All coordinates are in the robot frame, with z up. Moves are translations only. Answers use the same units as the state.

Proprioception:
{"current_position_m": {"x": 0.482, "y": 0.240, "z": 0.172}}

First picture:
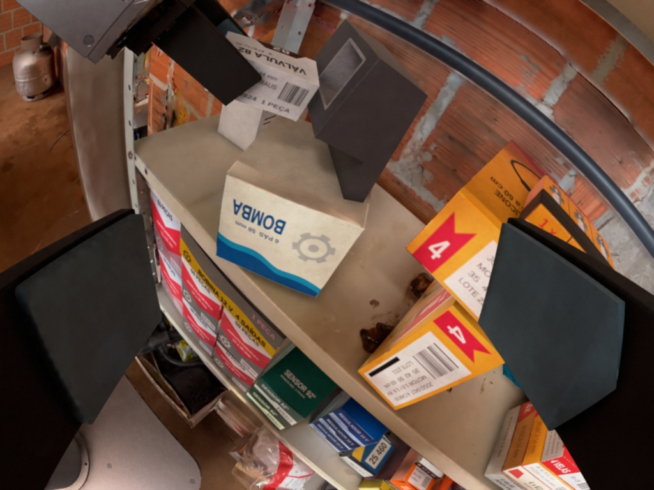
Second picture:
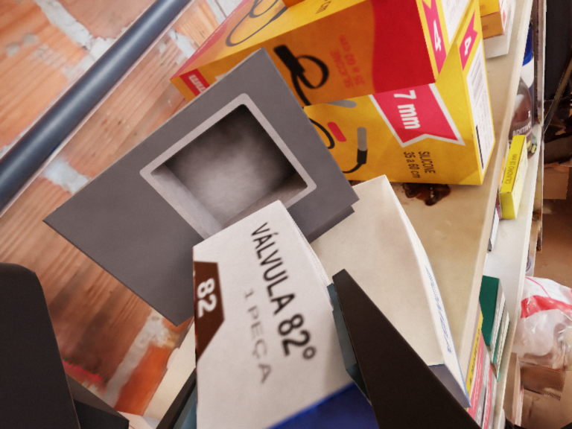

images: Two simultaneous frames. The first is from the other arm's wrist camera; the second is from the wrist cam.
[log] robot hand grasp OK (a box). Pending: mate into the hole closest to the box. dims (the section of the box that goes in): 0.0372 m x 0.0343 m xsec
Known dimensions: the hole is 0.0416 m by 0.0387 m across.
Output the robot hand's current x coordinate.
0.482 m
